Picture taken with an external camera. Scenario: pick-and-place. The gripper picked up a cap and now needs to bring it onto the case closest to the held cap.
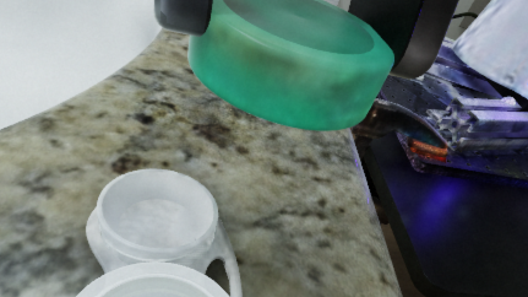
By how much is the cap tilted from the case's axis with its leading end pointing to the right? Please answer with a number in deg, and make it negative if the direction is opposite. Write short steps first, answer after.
Leading end at (280, 78)
10 mm back along its center line: (302, 9)
If it were straight, that would be at (300, 8)
The difference has a component of 1.5 px to the right
At about 6.83 px/mm, that's 1.5 / 6.83 = 0.2 mm
Its back end leans asin(0.2 / 10) = 1° that way, so its leading end points to the left
So: -1
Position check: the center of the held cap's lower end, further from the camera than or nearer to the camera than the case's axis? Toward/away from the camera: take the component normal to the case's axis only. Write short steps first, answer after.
Leading end at (280, 78), case at (160, 206)
Gap along the axis ≈ 33.0 mm
Pushed straight on, it lands at (241, 217)
Its miss has a component of 3.1 px further from the camera
Scale that way ≈ 3.02 px/mm
Offset = 3.1 / 3.02 = 1.0 mm
So: further
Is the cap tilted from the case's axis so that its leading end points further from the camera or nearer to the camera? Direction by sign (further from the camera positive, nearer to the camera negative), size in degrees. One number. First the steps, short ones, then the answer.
If it were straight, the cap would be seen about 68° from end-on
It's seen about 69° from end-on
Its back end leans 69 - 68 = 1° further from the camera, so its leading end points nearer to the camera
So: -1
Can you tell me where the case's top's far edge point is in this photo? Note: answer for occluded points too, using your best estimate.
(170, 169)
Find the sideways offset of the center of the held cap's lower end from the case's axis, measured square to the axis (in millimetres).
18.8 mm
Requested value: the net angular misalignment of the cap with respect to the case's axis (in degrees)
2°
